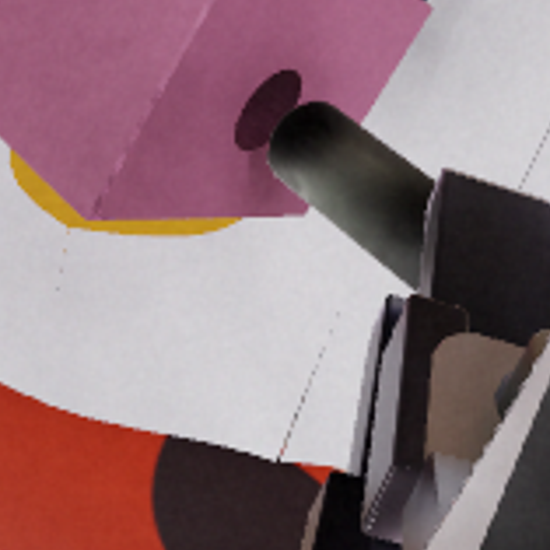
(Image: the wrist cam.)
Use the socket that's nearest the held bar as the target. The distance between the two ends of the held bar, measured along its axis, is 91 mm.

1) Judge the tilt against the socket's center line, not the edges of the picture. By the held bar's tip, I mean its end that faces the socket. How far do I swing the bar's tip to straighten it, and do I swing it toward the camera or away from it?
9°, toward the camera
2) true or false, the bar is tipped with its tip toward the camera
false
